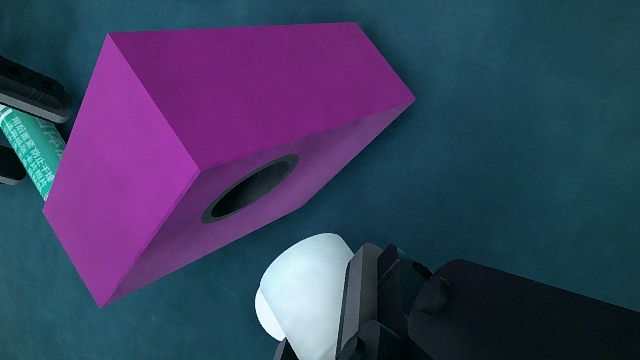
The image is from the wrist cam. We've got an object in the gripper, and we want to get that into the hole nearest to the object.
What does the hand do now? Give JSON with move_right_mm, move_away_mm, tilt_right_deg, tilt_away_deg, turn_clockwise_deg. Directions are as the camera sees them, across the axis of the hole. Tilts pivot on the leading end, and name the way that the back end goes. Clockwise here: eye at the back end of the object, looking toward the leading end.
{"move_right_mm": 0.4, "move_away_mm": 2.8, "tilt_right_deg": 1, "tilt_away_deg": 24, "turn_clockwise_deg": 0}
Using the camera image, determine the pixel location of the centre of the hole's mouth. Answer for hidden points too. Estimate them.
[251, 189]
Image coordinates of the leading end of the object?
[303, 266]
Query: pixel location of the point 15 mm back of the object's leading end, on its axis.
[333, 313]
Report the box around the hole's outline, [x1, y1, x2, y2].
[211, 161, 290, 217]
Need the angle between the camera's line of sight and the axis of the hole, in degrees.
77°
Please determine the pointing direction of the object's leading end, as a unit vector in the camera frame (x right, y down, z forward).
[-0.51, -0.65, 0.56]
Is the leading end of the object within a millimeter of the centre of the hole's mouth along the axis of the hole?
No
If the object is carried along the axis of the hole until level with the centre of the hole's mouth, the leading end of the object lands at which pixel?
[249, 188]
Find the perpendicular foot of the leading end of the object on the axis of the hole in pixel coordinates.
[304, 266]
